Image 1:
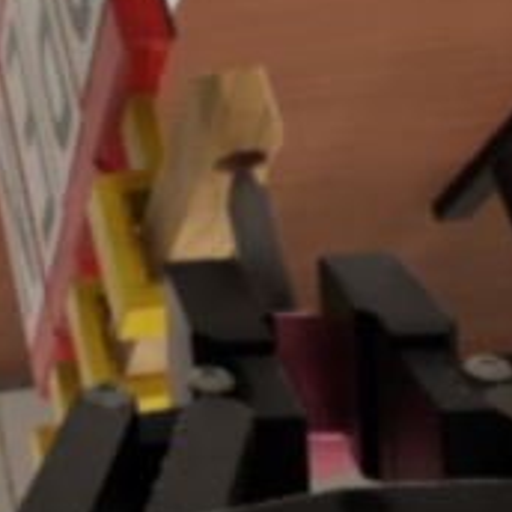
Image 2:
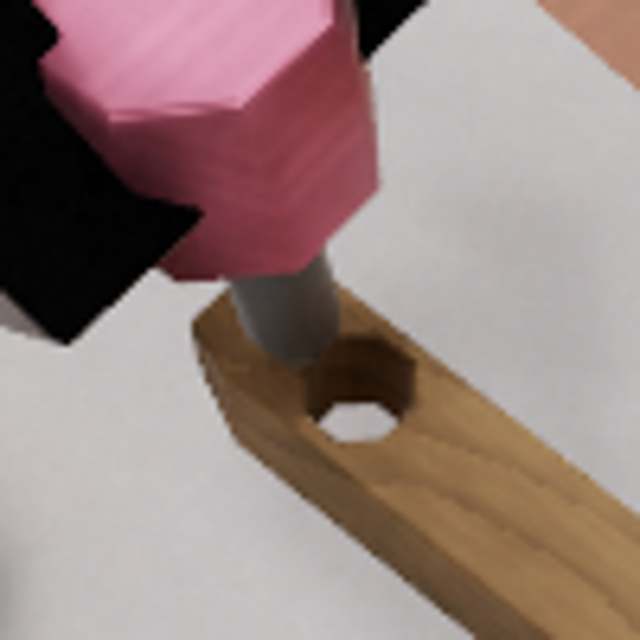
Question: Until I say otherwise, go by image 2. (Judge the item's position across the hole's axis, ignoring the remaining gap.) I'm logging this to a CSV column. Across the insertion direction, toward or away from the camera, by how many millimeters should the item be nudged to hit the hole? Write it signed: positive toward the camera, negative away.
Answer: 1.3

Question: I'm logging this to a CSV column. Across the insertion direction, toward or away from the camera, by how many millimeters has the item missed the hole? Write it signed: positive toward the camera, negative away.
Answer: -1.3

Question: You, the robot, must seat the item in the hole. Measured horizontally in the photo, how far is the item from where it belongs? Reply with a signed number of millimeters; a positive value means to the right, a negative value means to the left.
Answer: -2.9 mm

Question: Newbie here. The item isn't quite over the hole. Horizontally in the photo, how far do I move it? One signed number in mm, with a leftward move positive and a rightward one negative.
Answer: -2.9 mm

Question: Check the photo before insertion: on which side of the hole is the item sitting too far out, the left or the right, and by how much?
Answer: The left, 2.9 mm

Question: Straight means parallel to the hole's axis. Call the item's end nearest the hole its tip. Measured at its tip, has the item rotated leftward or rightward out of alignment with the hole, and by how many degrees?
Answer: Rightward, 8°

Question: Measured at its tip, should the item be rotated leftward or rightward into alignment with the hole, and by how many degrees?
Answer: Leftward, 8°

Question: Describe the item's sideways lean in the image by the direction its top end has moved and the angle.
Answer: Left, 8°
